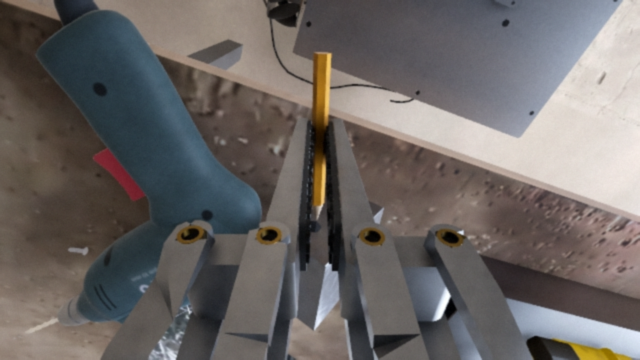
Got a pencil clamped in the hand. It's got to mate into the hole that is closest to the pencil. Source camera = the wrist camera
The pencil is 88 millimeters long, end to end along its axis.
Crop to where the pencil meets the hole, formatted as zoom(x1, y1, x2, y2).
zoom(270, 160, 370, 260)
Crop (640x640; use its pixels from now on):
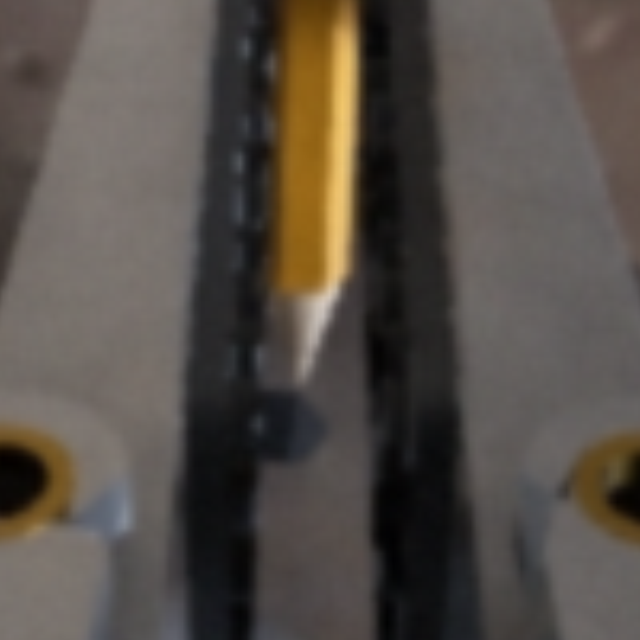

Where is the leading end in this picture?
(298, 384)

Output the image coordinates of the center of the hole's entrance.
(266, 424)

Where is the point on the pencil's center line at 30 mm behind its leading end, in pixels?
(308, 86)

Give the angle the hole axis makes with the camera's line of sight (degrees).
51 deg

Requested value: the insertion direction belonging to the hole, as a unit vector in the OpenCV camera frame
[-0.12, 0.85, 0.51]

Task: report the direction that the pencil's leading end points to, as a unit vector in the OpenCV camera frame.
[-0.03, 0.87, 0.48]

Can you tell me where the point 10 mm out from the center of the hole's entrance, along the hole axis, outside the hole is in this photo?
(279, 334)

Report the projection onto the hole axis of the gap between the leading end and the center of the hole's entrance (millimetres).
2.8 mm

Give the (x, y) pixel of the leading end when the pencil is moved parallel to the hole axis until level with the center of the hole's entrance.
(295, 409)

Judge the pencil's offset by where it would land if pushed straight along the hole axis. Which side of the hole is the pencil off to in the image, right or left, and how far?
Right, 2.3 mm

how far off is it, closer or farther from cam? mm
farther, 2.6 mm

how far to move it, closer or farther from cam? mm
closer, 2.6 mm
